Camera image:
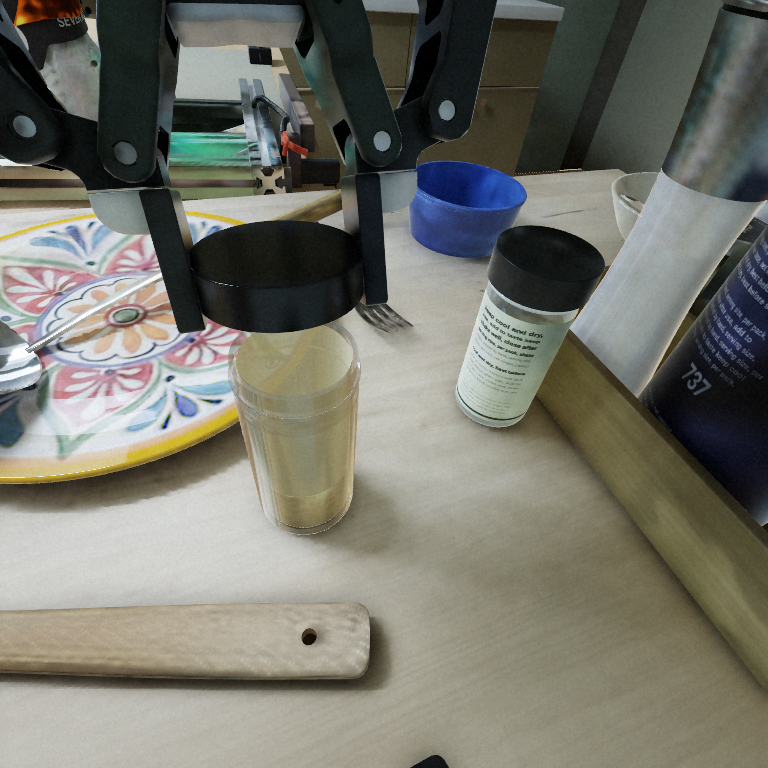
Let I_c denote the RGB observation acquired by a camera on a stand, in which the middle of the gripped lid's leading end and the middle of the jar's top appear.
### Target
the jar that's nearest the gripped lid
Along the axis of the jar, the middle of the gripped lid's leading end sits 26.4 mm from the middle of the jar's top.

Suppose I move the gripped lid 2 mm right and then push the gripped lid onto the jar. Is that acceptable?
No. Swing the gripped lid's back end 8° toward the camera, pivoting on its lower end. Then make that move, and push it straight on.

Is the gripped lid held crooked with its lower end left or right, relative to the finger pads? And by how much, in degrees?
1° left
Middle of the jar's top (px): (294, 352)
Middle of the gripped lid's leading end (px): (282, 289)
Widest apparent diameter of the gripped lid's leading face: 168 px
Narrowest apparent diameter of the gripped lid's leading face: 77 px
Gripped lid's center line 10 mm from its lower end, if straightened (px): (279, 260)
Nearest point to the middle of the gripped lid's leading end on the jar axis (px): (289, 289)
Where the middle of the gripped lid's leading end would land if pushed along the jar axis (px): (288, 352)
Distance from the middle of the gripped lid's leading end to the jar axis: 2 mm
